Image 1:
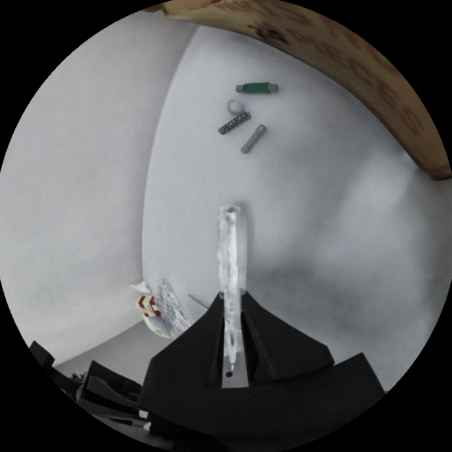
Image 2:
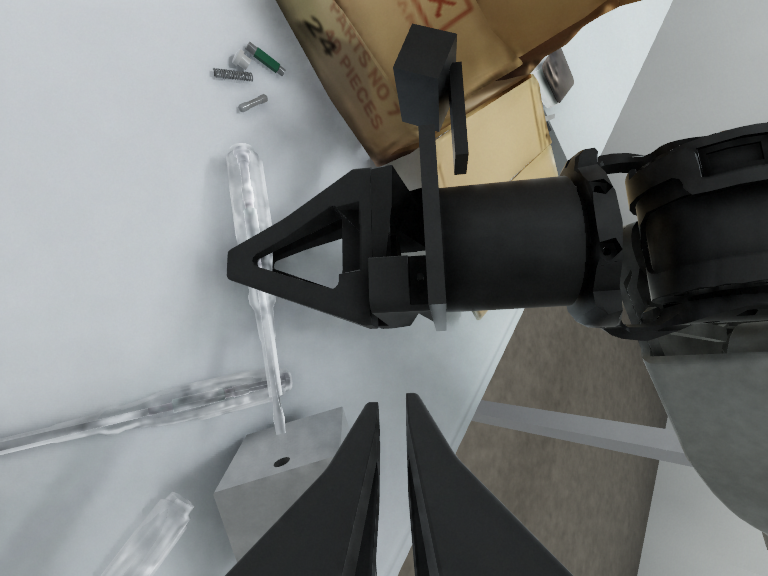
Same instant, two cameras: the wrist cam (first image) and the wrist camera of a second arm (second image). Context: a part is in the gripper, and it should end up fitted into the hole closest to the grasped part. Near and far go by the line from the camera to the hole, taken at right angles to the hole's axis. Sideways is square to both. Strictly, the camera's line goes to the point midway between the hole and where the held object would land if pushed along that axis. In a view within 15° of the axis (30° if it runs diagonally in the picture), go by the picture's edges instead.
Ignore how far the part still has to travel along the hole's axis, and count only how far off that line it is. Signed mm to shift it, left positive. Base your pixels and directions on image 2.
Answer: 3.4 mm
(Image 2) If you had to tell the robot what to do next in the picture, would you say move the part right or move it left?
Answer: I'd say move it left.
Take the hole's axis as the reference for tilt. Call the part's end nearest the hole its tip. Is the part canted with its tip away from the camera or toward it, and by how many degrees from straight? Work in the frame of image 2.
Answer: Tip toward the camera, 17.4°
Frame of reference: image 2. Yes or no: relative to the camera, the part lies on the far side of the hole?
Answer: Yes
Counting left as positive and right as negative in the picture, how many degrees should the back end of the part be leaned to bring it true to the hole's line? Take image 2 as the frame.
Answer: 10.0°
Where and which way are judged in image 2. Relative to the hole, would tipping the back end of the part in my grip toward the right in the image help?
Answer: No
